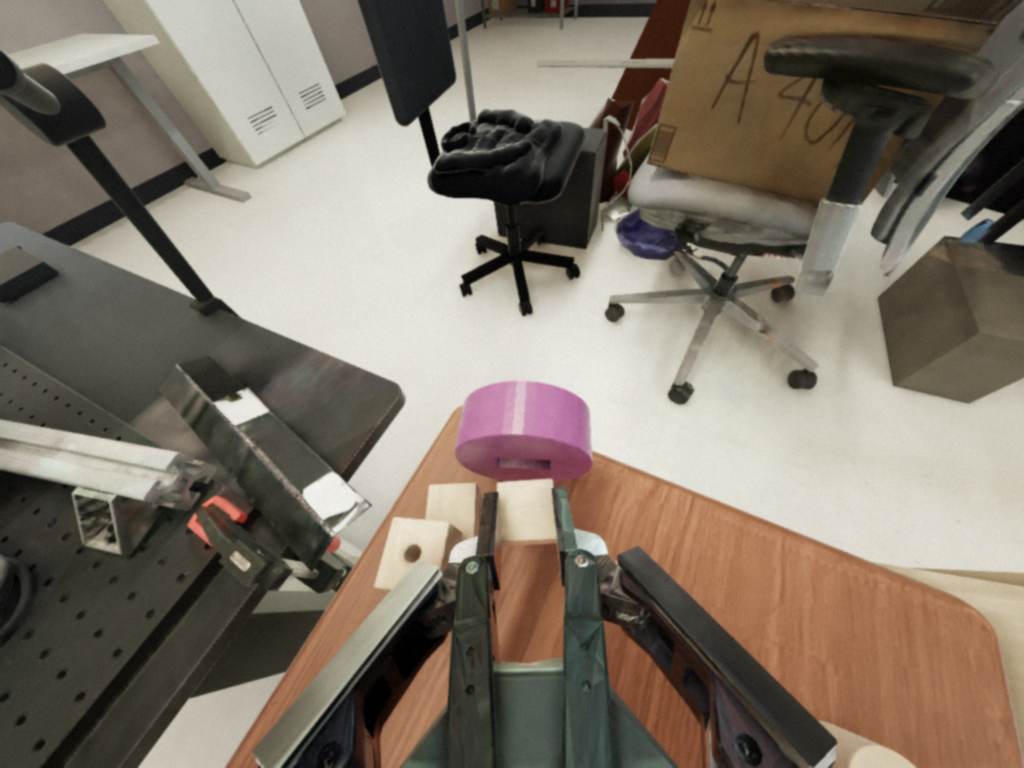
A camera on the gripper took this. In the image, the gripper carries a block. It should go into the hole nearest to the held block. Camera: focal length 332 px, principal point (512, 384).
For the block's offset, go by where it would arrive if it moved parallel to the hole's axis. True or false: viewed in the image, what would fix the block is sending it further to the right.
False
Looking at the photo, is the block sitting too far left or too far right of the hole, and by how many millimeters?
Too far right, 2.3 mm
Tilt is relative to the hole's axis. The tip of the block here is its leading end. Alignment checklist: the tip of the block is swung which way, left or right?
left
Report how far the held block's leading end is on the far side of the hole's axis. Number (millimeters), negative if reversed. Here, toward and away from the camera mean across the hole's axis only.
-2.2
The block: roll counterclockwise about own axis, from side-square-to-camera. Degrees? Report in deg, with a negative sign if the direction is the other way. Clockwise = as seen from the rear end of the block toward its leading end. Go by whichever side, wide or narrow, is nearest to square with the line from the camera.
3
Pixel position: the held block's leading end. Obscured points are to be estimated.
(525, 484)
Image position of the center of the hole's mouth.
(522, 463)
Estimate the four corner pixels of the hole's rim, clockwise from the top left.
(493, 457), (550, 460), (550, 469), (497, 467)
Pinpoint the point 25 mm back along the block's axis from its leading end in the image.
(528, 533)
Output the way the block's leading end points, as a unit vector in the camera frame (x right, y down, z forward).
[-0.04, -0.83, 0.55]
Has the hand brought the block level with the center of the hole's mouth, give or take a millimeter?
no
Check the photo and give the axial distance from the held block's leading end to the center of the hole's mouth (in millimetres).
11.9 mm
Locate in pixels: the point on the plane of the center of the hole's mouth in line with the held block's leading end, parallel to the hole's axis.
(526, 462)
